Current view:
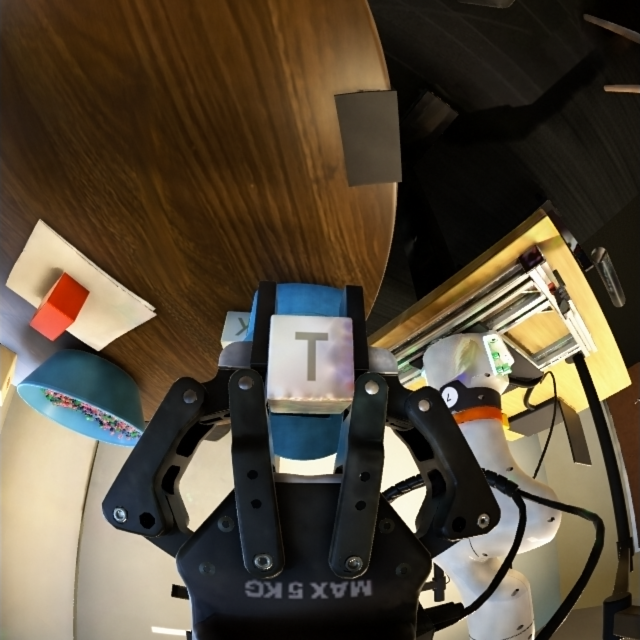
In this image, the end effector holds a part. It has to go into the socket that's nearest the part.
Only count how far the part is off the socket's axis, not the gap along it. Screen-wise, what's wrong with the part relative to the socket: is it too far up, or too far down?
It's too far up on the screen.

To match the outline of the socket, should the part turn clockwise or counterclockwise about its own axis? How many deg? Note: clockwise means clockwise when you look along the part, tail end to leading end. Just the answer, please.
2.7 degrees clockwise

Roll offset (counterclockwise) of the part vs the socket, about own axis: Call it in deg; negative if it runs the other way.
2.7

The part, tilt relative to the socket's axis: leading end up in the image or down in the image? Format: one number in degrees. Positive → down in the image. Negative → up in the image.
10.2

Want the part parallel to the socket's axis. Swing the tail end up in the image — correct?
No

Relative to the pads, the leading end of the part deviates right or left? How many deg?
0.1 degrees right

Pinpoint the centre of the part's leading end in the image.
(306, 377)

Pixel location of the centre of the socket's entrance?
(303, 385)

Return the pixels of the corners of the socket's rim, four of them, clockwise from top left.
(274, 350), (336, 355), (333, 419), (269, 415)

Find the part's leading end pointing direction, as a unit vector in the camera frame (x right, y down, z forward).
[-0.08, 0.41, 0.91]

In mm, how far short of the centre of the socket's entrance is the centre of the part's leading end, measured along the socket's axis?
Hard to tell from nearly end-on: probably 13 to 30 mm. A side view would help.
